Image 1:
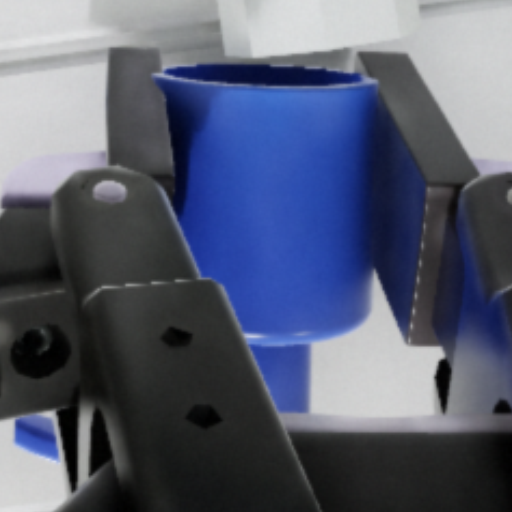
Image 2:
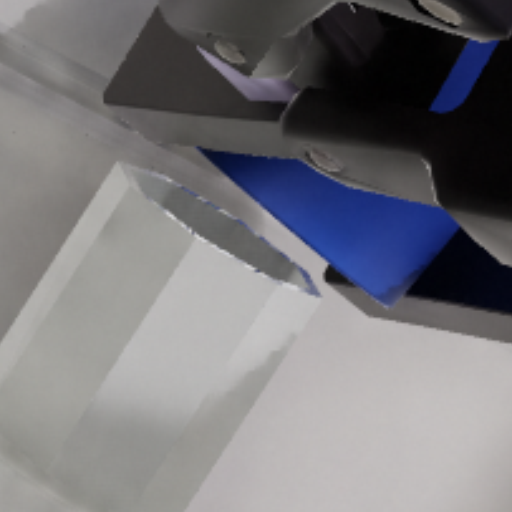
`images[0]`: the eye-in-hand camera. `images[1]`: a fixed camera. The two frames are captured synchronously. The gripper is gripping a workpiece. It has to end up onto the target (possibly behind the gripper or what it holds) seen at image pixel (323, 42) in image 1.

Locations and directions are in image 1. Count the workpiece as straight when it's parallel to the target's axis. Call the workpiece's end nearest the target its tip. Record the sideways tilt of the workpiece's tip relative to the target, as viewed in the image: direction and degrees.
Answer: Right, 10°
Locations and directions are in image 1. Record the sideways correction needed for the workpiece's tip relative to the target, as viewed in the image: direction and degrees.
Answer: Left, 10°
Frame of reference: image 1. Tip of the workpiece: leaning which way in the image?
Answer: Right
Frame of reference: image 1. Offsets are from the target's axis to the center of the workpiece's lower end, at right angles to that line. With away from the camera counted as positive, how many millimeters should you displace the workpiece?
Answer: -3.3 mm
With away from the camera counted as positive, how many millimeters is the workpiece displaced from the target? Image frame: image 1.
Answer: 3.3 mm
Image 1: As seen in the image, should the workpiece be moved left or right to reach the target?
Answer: Right
